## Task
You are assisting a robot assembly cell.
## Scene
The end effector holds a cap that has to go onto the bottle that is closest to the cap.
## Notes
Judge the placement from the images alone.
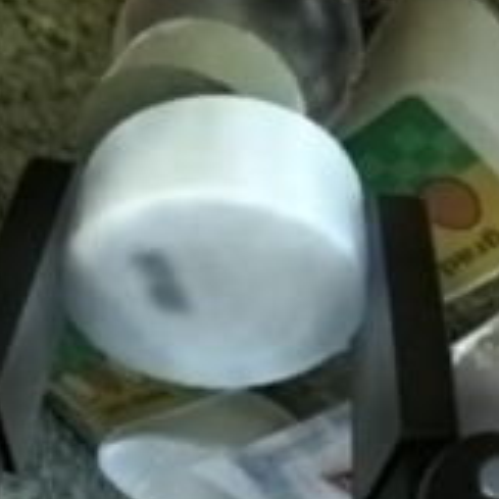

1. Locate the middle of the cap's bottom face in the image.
(220, 210)

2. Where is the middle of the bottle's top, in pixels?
(177, 160)

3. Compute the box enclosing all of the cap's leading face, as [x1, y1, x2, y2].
[82, 93, 361, 300]

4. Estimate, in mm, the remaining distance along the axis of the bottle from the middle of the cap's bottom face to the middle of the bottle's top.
10 mm

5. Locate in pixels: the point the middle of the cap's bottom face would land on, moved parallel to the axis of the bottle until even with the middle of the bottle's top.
(237, 171)

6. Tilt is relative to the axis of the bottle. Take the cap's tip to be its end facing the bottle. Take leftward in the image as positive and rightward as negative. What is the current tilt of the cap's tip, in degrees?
12°

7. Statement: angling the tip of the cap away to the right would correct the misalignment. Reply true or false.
true

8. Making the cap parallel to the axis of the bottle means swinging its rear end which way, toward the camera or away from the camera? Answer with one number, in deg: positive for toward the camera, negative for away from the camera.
-5

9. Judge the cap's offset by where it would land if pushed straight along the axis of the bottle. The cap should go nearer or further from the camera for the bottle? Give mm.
Further, 3 mm.

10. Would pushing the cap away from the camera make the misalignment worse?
No

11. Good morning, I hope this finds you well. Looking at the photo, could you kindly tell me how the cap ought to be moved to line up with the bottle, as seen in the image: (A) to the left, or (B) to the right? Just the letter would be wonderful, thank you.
A

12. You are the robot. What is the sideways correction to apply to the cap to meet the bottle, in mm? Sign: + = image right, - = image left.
-9 mm
